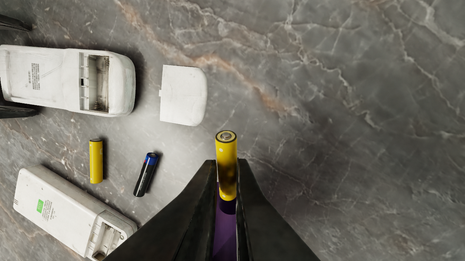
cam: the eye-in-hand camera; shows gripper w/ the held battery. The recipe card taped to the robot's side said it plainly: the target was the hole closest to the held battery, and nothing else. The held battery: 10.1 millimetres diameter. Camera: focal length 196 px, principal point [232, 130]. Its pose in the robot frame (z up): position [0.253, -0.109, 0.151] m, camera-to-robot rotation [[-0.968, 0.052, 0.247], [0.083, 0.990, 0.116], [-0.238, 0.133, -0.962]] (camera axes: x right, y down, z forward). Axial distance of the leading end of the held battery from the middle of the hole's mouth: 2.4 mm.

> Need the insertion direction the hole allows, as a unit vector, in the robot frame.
[0.18, 0.87, -0.46]

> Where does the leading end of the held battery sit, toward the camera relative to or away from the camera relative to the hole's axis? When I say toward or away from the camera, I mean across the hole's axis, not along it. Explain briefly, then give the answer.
Leading end at [228, 194], hole at [231, 202]
Gap along the axis ≈ 2.4 mm
Pushed straight in, it lands at [228, 197]
Its miss has a component of 5.4 px away from the camera
Scale that way ≈ 1.5 px/mm
Offset = 5.4 / 1.5 = 3.6 mm
Final answer: away

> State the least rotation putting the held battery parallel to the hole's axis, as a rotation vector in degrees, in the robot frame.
[-1, 0, -1]

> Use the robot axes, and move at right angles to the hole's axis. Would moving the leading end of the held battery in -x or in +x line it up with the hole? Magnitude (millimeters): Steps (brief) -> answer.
Move right ≈ 1.6 mm, along [-0.96, 0.06, -0.26]
Move away from the camera ≈ -3.6 mm, along [0.20, -0.49, -0.85]
x: 1.6 × -0.96 + -3.6 × 0.2 = -2.3 mm
Final answer: -x, 2.3 mm

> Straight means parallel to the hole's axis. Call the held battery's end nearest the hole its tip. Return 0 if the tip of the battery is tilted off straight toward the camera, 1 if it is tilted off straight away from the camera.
0

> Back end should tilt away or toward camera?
toward

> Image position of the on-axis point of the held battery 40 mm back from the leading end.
[226, 140]

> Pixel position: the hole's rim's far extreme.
[231, 191]

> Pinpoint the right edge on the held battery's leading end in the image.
[237, 194]

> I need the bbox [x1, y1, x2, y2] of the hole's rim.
[218, 191, 244, 214]

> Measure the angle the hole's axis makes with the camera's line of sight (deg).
34°

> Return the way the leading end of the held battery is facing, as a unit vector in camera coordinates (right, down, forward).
[0.01, 0.82, 0.57]

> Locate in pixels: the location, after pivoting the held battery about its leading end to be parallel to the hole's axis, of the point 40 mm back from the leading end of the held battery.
[226, 141]

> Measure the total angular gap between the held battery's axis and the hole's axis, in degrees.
2°
